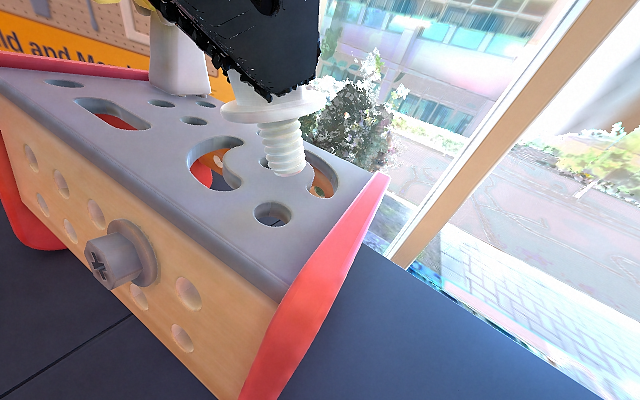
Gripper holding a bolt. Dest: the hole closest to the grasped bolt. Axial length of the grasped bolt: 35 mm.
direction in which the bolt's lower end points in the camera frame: [0.08, 0.79, 0.61]
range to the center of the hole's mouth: 8.3 cm
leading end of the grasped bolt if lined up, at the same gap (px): (281, 176)
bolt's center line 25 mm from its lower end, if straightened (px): (304, 104)
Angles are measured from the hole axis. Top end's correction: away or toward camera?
away
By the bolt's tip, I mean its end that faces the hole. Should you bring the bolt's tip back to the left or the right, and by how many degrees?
The left, 22°
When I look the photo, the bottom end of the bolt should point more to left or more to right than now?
left
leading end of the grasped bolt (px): (289, 169)
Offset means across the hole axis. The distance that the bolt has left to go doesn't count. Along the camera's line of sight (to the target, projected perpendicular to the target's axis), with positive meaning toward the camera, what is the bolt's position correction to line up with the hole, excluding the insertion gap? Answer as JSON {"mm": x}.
{"mm": 7.7}
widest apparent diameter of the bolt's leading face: 33 px
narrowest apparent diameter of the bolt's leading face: 16 px
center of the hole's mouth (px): (273, 213)
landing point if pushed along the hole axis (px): (281, 203)
